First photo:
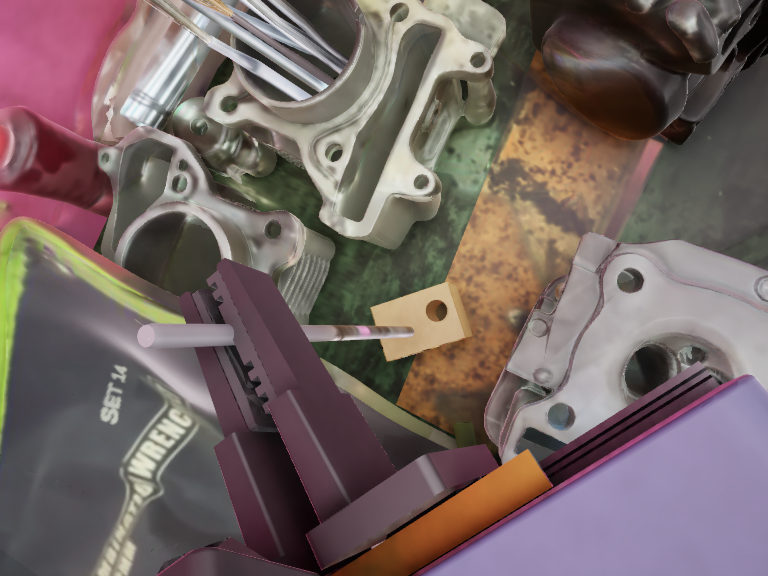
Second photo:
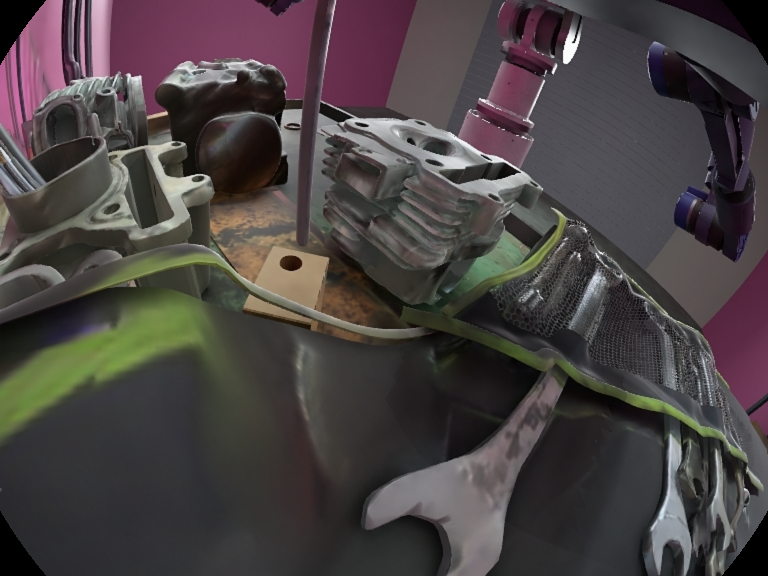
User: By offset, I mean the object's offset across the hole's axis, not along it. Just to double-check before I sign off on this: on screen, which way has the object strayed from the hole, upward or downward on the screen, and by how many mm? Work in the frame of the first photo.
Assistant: Downward, 10.2 mm
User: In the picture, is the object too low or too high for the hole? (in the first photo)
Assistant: It's too low in the picture.
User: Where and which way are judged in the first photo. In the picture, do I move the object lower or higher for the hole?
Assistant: Move it higher in the picture.
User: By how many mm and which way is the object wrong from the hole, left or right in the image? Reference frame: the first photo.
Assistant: 9.0 mm left
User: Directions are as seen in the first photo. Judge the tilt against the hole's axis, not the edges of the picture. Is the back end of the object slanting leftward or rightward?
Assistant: It slants leftward.
